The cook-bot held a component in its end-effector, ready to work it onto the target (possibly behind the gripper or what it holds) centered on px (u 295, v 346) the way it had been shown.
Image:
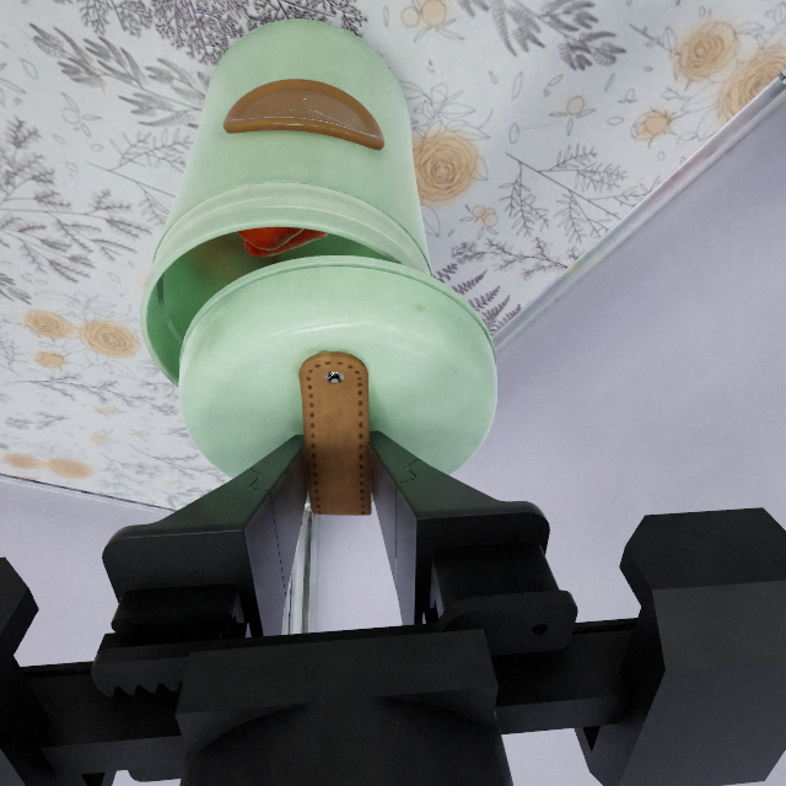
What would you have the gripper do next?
Move the component 17.3 mm left and 8.8 mm towards the camera. Then slide it straight on.

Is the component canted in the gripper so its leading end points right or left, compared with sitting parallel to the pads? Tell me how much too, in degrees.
right, 1.6 degrees
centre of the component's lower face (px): (342, 381)
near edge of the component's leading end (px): (352, 254)
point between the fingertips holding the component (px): (342, 441)
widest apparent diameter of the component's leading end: 313 px
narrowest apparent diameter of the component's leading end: 209 px
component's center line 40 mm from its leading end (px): (341, 475)
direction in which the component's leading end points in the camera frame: [-0.05, -0.77, 0.64]
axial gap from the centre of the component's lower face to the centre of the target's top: 8.3 mm
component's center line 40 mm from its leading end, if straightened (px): (342, 476)
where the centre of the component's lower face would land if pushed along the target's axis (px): (342, 364)
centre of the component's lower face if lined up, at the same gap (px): (294, 363)
